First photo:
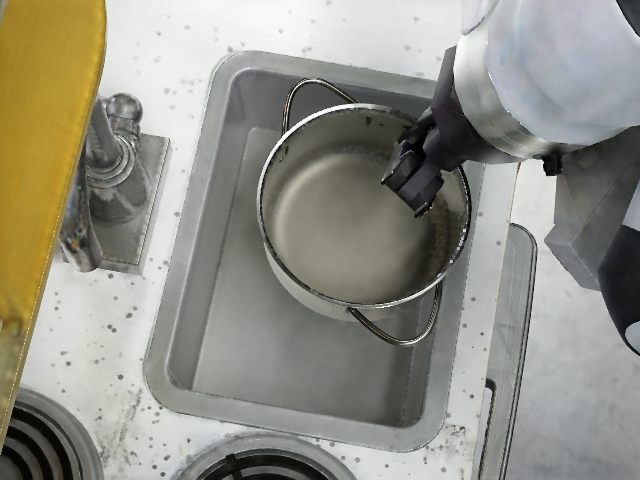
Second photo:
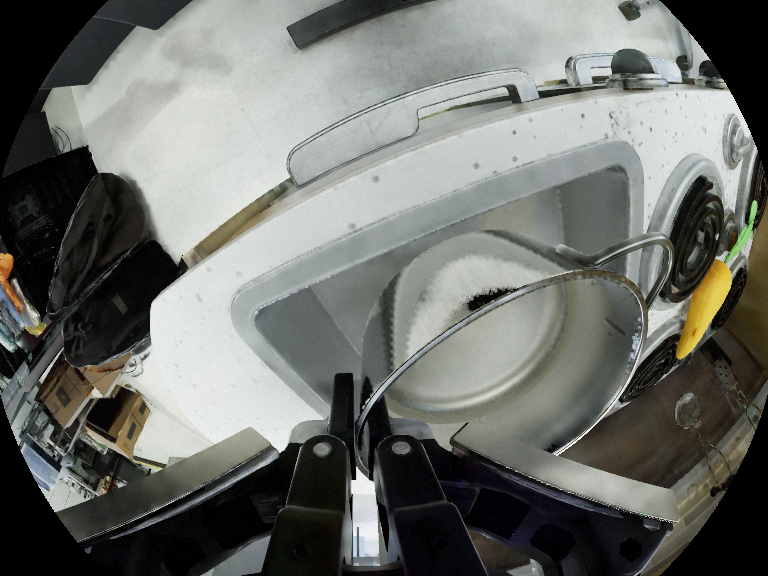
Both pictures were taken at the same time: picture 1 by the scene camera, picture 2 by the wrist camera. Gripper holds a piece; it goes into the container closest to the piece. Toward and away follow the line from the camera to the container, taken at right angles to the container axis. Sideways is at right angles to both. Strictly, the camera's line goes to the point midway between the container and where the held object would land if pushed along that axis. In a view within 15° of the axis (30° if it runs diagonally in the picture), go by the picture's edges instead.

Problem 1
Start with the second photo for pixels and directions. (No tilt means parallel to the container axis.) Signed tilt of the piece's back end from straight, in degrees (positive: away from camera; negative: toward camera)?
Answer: -2.9°

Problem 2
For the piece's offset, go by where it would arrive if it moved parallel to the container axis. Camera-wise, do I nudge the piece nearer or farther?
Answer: farther

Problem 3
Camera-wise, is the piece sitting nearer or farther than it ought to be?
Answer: nearer

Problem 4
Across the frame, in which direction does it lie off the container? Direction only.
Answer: left

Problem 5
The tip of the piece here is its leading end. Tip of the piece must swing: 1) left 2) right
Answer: 2

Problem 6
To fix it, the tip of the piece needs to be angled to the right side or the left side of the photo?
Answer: It needs to be angled to the right side.

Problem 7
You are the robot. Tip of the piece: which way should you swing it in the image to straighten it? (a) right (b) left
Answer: a
